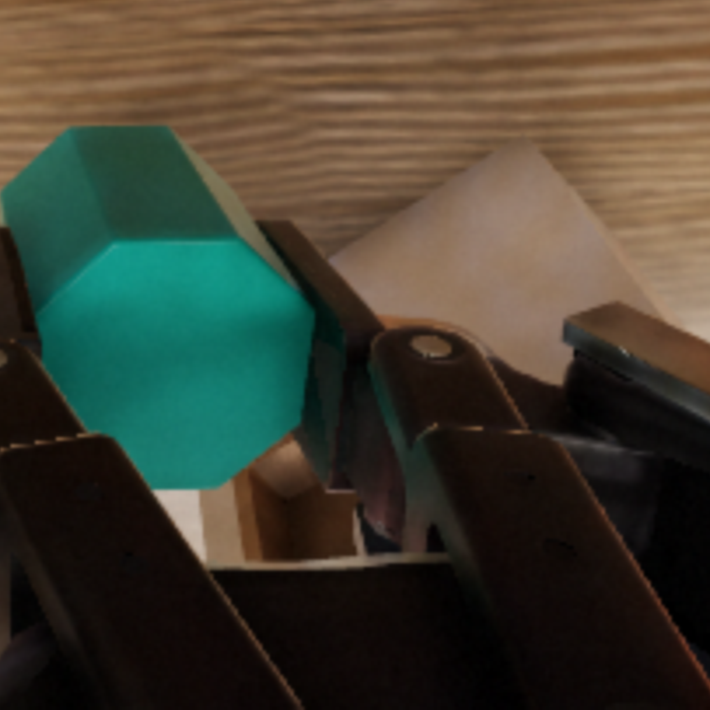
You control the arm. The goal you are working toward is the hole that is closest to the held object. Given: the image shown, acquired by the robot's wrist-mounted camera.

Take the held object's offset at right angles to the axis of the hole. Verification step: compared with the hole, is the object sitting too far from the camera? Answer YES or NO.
NO
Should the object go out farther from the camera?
Yes
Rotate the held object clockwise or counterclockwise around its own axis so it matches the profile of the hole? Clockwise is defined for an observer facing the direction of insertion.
Clockwise
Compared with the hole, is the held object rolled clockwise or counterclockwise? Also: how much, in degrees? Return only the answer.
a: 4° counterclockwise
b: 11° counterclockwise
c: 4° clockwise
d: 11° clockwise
b
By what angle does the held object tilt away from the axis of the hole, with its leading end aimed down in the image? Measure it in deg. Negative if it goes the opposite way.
-1
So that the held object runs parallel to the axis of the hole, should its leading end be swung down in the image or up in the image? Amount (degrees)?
Down, 1°
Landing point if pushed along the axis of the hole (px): (375, 517)
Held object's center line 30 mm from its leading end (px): (84, 244)
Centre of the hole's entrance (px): (366, 510)
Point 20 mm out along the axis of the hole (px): (285, 433)
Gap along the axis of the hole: 0.0372 m
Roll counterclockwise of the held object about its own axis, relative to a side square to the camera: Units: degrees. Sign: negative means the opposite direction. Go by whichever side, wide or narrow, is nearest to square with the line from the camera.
-13
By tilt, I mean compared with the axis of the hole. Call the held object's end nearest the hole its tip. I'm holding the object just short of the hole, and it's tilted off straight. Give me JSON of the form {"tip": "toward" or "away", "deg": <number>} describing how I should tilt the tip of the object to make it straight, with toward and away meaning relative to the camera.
{"tip": "toward", "deg": 2}
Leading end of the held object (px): (221, 370)
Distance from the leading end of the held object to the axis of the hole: 0.0024 m
